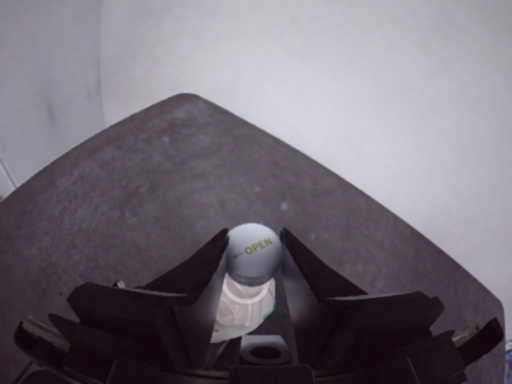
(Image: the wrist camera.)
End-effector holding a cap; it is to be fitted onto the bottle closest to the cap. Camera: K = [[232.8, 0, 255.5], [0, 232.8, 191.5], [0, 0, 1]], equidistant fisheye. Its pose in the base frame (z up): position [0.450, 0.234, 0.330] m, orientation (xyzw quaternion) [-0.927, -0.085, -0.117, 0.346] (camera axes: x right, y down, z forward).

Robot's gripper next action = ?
Tilt the cap's upper end 13° right, pivoting on its bottom. Shift the cap 3 mm right and 2 mm down in the image. Then slide it straight on.
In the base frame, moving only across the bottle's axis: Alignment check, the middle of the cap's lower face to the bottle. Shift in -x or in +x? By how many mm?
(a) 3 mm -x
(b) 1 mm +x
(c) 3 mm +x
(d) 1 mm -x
c
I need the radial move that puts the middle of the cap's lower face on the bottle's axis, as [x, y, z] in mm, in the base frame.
[3.3, -2.2, 0.0]
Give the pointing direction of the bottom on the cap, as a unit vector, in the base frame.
[0.23, 0.03, -0.97]
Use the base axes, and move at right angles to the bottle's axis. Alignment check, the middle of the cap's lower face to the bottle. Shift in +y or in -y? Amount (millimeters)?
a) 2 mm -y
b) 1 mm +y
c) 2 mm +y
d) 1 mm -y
a
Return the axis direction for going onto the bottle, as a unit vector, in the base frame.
[0.00, 0.00, -1.00]
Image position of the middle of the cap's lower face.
x=251, y=260
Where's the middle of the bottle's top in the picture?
x=251, y=272
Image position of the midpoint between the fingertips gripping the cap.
x=252, y=238
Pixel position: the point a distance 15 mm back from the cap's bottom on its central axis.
x=252, y=248
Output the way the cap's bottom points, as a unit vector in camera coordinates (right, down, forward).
[-0.05, 0.64, 0.77]
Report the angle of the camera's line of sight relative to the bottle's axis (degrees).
25°
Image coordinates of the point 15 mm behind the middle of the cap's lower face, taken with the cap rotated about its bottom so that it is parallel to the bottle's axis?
x=259, y=248
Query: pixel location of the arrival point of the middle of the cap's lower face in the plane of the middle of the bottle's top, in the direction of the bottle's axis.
x=246, y=267
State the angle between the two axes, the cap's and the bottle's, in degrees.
13°
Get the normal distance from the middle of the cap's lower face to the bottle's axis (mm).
4 mm
